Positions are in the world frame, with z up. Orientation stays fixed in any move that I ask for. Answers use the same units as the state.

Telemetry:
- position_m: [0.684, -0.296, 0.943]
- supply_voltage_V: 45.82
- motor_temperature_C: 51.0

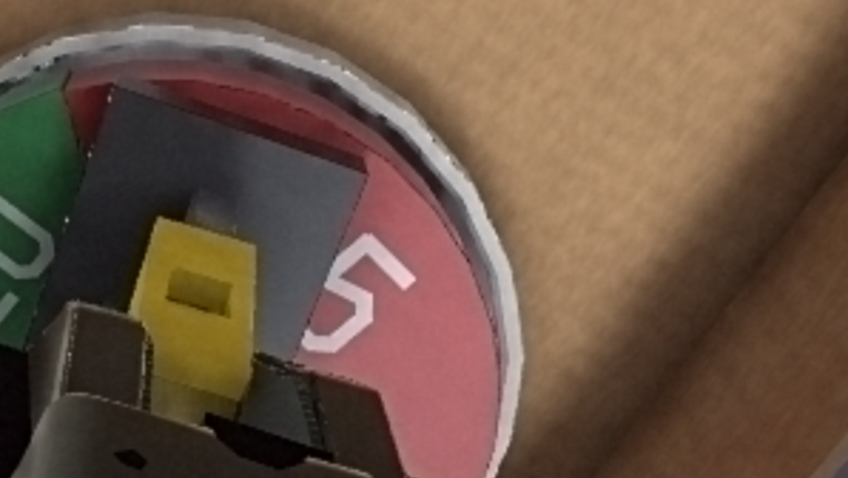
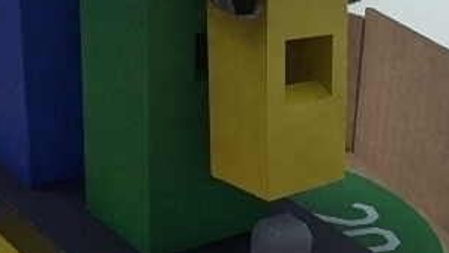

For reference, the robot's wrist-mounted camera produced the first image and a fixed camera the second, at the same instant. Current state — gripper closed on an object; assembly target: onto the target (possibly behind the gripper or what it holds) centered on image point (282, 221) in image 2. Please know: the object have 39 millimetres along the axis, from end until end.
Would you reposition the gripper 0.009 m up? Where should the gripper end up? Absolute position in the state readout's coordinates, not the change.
[0.684, -0.296, 0.952]
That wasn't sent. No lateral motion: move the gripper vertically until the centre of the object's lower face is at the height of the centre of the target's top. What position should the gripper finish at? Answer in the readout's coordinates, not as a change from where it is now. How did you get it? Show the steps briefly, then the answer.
Now at [0.684, -0.296, 0.943]
Move by [0.000, 0.000, -0.006]
x: 0.684 + 0.000 = 0.684
y: -0.296 + 0.000 = -0.296
z: 0.943 - 0.006 = 0.937
Answer: [0.684, -0.296, 0.937]
